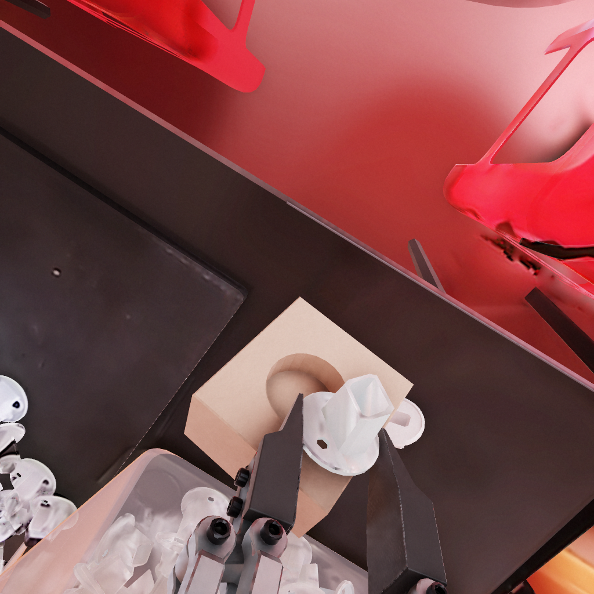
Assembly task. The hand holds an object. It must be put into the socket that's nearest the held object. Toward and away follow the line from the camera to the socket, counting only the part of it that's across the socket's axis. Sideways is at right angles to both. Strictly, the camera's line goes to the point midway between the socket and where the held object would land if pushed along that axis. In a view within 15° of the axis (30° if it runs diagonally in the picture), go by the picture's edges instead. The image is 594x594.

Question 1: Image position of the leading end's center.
[335, 433]

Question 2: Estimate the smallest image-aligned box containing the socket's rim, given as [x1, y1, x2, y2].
[265, 353, 348, 431]

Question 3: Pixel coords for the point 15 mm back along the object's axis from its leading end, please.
[354, 408]

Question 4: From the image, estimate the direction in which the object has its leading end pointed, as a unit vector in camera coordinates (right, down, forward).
[-0.40, 0.72, 0.57]

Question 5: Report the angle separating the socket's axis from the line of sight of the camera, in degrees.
32

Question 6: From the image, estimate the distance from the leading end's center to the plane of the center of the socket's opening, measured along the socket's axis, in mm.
7.8

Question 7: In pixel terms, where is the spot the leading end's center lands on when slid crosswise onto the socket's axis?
[313, 381]

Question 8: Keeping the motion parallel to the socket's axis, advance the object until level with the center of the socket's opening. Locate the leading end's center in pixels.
[329, 441]

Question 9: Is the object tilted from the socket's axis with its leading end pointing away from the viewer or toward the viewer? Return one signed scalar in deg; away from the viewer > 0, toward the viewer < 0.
-15

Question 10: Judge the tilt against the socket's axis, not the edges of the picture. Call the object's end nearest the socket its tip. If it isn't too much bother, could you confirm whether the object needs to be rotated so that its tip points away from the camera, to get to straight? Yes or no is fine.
Yes

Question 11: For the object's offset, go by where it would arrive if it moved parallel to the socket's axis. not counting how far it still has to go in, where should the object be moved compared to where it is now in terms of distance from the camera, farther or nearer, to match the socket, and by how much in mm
farther, 12.3 mm

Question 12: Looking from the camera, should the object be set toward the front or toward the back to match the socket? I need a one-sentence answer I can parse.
It should be set toward the back.

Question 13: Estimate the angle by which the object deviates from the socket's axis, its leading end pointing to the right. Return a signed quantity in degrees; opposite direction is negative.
-1

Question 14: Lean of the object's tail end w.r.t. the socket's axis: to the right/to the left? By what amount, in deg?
1 degree right

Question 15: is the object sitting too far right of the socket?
yes
